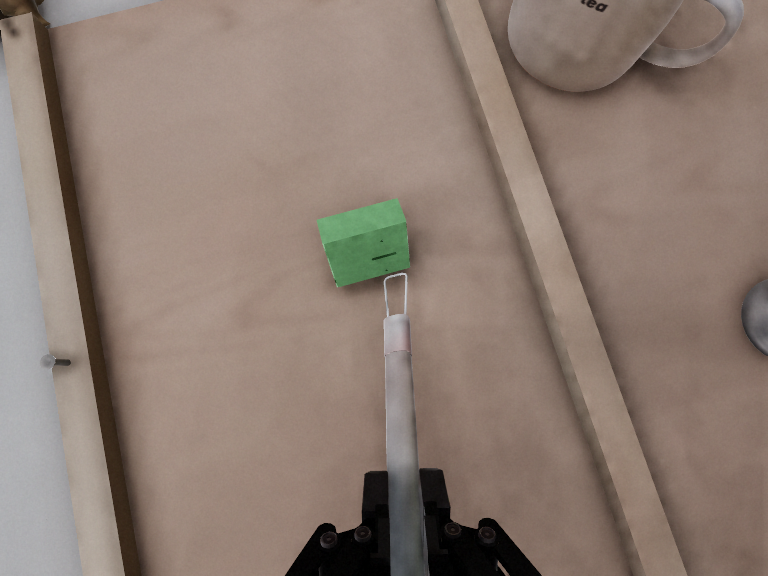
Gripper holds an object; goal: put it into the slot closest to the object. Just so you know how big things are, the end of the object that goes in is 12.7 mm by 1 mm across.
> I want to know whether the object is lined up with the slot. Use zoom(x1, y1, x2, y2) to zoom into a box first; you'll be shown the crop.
zoom(320, 220, 480, 380)
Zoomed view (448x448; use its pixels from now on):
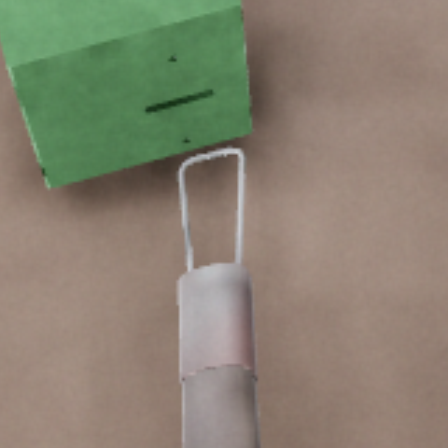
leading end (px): (211,152)
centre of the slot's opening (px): (180,101)
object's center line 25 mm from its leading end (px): (215,264)
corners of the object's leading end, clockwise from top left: (181,158), (239,143), (241,147), (182,162)
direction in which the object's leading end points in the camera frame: [-0.02, -0.77, 0.64]
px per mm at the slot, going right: 5.3

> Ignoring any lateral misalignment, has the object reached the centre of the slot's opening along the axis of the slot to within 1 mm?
no
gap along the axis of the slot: 14.4 mm
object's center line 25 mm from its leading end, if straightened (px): (250,268)
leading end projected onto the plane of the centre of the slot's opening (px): (190,92)

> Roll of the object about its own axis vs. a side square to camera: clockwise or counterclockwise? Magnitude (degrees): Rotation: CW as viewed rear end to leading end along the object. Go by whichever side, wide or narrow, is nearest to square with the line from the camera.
18 degrees counterclockwise

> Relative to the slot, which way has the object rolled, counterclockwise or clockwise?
counterclockwise

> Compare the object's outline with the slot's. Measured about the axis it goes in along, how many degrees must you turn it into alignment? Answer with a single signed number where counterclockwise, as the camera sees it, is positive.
-14 degrees

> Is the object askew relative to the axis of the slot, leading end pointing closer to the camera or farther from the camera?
farther

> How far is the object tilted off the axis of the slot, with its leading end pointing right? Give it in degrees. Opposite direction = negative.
12
